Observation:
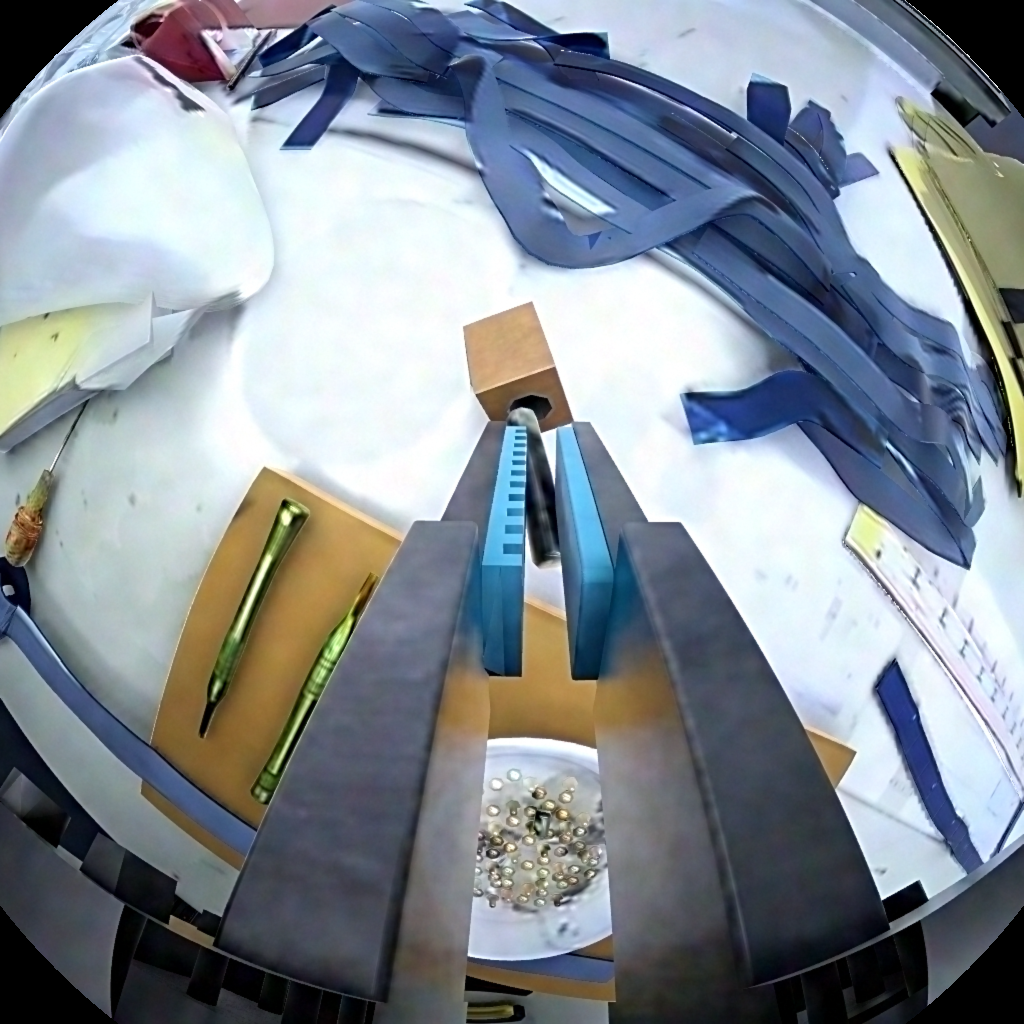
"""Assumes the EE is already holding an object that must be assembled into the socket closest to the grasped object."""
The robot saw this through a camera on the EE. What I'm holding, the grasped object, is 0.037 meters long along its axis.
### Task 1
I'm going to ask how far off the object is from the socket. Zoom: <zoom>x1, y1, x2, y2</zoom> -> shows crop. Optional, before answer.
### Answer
<zoom>430, 330, 620, 520</zoom>
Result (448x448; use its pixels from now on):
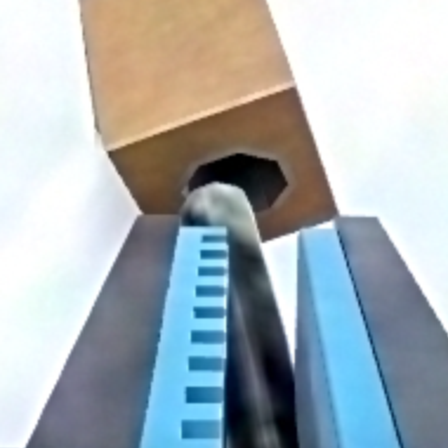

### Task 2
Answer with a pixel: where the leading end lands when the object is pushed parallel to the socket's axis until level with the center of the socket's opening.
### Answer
[208, 181]

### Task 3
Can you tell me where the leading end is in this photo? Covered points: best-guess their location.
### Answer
[213, 201]

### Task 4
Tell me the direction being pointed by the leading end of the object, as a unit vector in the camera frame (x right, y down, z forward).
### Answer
[-0.15, -0.87, 0.48]

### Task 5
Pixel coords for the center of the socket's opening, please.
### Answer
[235, 188]

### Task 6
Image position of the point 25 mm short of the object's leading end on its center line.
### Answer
[260, 419]

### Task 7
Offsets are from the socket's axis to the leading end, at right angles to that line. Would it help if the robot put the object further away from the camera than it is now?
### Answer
Yes

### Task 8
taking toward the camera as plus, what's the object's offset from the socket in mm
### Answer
+2 mm

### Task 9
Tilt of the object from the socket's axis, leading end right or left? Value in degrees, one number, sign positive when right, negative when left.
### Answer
+1.0
